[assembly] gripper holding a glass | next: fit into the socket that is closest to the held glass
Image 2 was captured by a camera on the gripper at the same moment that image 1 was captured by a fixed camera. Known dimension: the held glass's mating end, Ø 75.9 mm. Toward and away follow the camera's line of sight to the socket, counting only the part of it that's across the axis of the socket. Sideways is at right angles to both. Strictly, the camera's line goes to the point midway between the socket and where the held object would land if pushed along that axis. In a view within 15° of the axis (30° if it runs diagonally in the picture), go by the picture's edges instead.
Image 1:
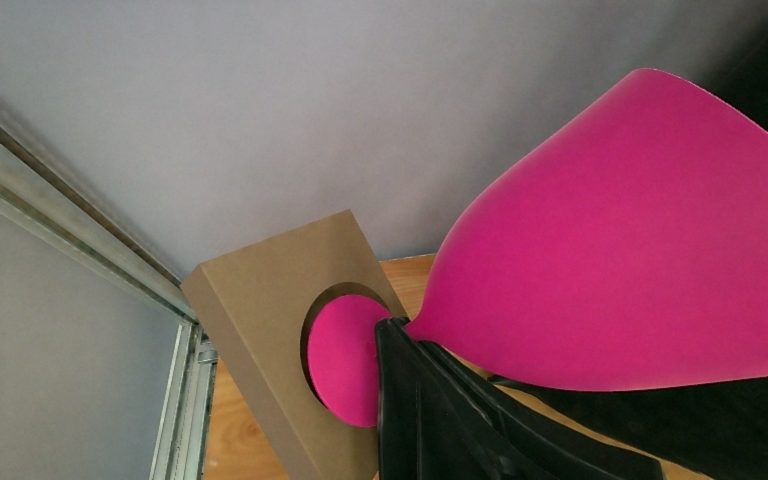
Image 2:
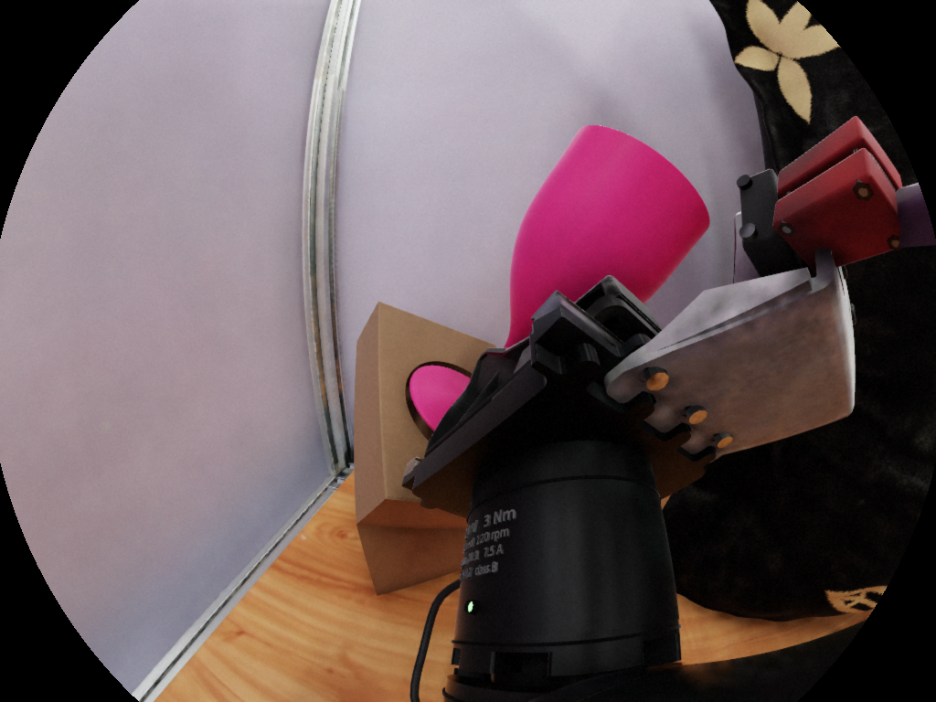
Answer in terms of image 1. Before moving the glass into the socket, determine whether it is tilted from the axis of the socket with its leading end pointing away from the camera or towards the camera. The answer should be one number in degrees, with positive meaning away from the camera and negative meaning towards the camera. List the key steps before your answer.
Leading end at (363, 353)
50 mm back along its center line: (420, 328)
If it were straight, that would be at (426, 344)
The difference has a component of 2.2 px towards the camera
At about 1.21 px/mm, that's 2.2 / 1.21 = 1.8 mm
Its rear end leans asin(1.8 / 50) = 2° that way, so its leading end points away from the camera
Answer: +2
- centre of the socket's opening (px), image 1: (357, 342)
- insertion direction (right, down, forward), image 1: [-0.69, 0.35, 0.63]
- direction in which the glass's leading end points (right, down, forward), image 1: [-0.63, 0.50, 0.59]
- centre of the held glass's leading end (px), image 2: (464, 410)
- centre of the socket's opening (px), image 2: (462, 409)
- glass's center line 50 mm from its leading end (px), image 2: (514, 348)
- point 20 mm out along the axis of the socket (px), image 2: (480, 391)
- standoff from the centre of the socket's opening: 6.0 mm
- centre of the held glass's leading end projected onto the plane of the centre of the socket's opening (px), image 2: (458, 415)
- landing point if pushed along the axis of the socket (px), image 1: (357, 354)
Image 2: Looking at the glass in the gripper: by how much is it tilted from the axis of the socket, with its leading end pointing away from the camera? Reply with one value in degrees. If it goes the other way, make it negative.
-9
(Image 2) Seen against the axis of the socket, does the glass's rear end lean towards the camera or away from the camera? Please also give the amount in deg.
away, 9°
